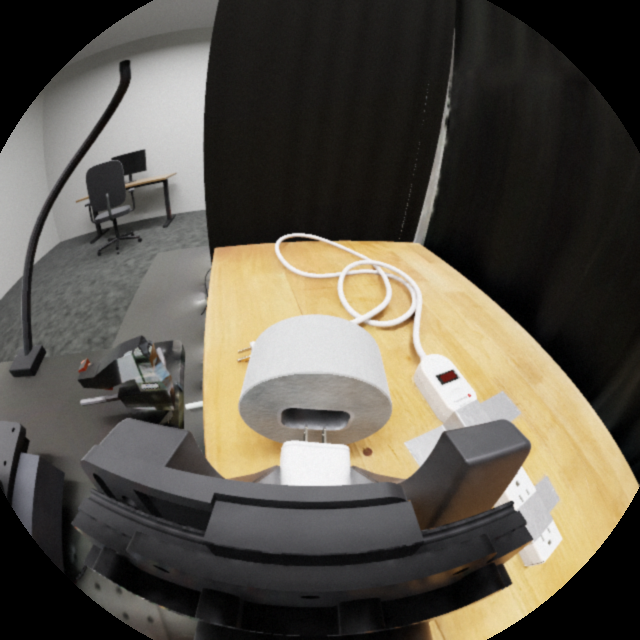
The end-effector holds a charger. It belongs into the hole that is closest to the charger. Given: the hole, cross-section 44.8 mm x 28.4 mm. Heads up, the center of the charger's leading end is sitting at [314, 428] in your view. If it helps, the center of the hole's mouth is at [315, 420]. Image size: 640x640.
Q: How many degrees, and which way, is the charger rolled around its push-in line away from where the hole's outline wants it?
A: 7.5° clockwise.

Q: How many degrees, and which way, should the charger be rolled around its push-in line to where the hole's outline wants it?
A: 7.5° counterclockwise.

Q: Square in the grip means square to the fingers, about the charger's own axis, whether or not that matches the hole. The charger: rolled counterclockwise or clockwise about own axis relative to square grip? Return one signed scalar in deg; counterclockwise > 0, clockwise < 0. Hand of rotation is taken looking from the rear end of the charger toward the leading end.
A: -13.5

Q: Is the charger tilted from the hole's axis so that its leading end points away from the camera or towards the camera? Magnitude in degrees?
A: 1.5° towards

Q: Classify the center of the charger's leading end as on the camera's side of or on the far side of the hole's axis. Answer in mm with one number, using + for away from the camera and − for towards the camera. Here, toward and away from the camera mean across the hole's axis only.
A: +7.8

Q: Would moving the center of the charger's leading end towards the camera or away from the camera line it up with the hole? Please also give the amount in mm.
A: 7.8 mm towards

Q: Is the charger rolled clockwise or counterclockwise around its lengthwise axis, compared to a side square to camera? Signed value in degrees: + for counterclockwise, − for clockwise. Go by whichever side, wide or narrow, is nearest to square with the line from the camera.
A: -13.6
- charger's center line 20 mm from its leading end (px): [314, 455]
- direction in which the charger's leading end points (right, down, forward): [-0.01, -0.64, 0.76]
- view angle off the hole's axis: 61.7°
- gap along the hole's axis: 2.1 mm
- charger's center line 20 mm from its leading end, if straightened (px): [314, 454]
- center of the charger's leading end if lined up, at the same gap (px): [315, 422]
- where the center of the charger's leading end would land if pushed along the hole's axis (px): [315, 425]
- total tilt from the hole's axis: 1.5°
